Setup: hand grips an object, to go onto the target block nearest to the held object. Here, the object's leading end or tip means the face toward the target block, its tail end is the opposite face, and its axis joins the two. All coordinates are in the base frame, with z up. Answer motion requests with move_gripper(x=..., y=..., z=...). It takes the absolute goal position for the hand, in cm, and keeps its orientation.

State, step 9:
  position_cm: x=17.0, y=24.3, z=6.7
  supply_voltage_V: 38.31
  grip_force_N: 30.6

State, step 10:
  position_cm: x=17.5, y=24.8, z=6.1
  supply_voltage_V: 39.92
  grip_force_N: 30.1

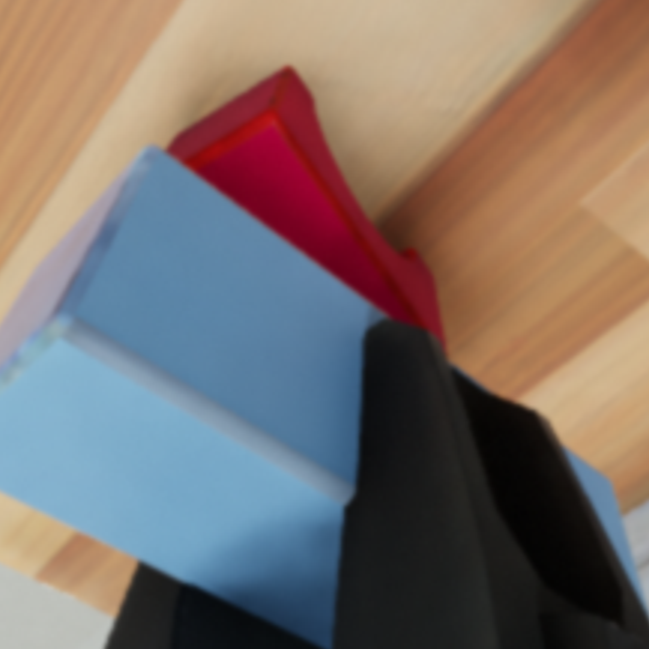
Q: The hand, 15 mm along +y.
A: move_gripper(x=17.5, y=26.3, z=6.1)
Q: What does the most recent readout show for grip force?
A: 30.1 N
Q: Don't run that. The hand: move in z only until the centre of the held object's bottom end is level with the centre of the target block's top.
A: move_gripper(x=17.5, y=24.8, z=3.7)
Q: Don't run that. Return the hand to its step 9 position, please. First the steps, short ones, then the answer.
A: Now at x=17.5, y=24.8, z=6.1
Move by x=-0.5, y=-0.5, z=0.6
x: 17.5 - 0.5 = 17.0
y: 24.8 - 0.5 = 24.3
z: 6.1 + 0.6 = 6.7
Answer: move_gripper(x=17.0, y=24.3, z=6.7)
